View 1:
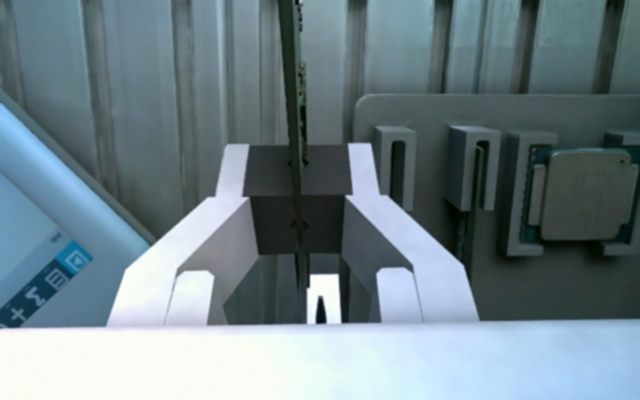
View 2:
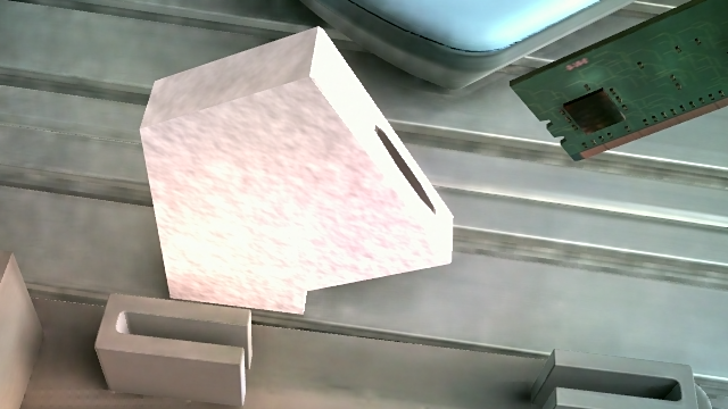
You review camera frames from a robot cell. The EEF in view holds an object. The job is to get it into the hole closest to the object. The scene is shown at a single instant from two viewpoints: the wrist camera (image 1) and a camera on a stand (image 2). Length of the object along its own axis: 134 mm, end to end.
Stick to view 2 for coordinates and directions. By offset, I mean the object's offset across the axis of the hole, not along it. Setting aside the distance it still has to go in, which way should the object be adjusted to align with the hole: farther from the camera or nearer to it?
Nearer
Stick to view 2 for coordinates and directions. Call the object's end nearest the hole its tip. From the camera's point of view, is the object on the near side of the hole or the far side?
The far side.
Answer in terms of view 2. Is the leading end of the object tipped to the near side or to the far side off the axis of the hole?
far side
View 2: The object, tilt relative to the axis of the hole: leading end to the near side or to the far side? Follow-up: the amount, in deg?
far side, 7.7 degrees
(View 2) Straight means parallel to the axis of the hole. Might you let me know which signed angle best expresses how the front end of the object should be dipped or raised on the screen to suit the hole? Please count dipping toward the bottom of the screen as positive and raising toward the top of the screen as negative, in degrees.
-7.6°
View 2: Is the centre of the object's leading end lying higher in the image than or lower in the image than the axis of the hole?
higher
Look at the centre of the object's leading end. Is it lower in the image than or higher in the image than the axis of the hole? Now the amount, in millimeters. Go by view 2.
higher, 3.4 mm
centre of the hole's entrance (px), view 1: (321, 333)
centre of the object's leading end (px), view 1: (305, 284)
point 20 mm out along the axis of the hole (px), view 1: (322, 307)
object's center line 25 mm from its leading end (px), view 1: (303, 252)
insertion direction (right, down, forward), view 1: [-0.01, 0.69, 0.72]
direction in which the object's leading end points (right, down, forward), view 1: [-0.01, 0.54, 0.84]
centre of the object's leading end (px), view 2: (543, 123)
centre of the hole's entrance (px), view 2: (407, 172)
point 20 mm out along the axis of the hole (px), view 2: (486, 152)
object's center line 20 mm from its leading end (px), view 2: (626, 90)
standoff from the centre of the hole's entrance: 33.1 mm
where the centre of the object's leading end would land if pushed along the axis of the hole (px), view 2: (411, 156)
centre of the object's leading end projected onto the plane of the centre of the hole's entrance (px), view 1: (306, 330)
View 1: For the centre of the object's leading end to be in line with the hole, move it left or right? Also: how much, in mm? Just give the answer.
right, 6.1 mm
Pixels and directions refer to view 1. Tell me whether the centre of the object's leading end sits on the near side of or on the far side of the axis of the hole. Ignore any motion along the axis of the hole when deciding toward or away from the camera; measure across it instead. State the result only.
far side
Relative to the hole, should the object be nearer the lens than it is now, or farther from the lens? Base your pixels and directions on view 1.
Nearer
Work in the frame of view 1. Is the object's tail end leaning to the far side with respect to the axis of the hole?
no
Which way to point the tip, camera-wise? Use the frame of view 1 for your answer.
Toward the camera.
